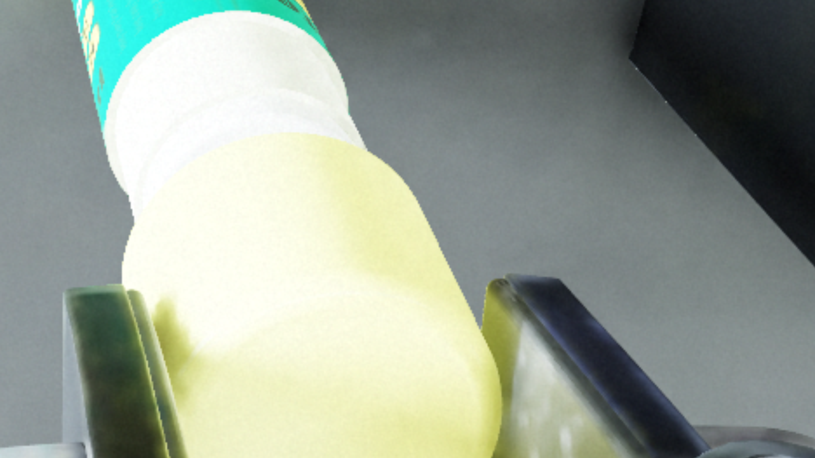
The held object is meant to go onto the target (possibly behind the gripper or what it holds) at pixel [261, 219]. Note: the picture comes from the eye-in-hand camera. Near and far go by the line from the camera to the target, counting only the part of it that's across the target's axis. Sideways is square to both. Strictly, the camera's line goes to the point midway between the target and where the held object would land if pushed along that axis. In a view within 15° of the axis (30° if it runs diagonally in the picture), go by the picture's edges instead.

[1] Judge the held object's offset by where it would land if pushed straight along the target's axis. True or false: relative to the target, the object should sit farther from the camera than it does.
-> True
